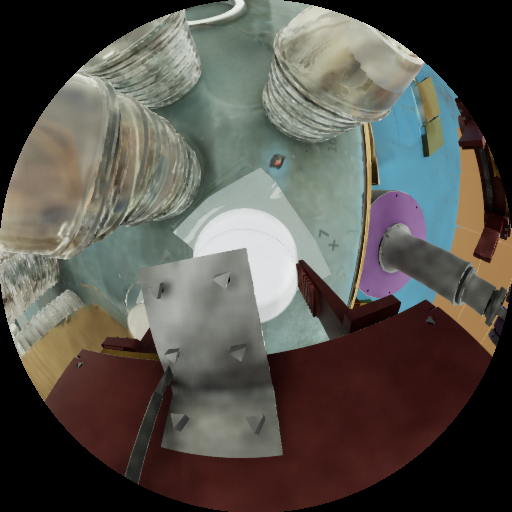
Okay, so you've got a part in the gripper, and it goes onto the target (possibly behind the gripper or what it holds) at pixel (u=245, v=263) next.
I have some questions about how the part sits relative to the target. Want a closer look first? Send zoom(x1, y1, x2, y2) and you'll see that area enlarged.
zoom(150, 200, 370, 420)
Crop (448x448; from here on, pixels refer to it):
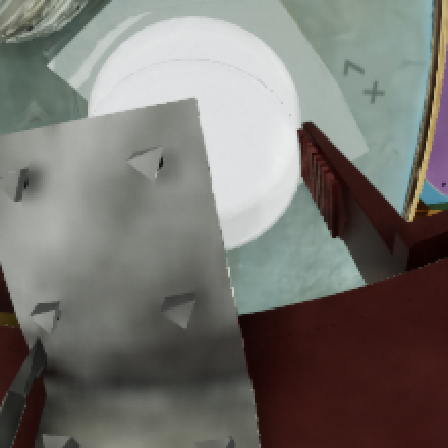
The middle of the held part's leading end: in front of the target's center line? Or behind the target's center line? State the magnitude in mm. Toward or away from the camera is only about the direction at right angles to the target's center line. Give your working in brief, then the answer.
Leading end at (192, 169), target at (193, 130)
Gap along the axis ≈ 6.8 mm
Pushed straight on, it lands at (192, 161)
Its miss has a component of 31.1 px away from the viewer
Scale that way ≈ 2.33 px/mm
Offset = 31.1 / 2.33 = 13.3 mm
Final answer: 13.3 mm behind
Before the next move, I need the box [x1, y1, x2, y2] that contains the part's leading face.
[84, 58, 300, 252]
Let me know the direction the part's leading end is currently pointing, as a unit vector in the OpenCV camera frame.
[-0.05, -0.35, 0.93]
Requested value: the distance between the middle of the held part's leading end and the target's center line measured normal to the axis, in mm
13.4
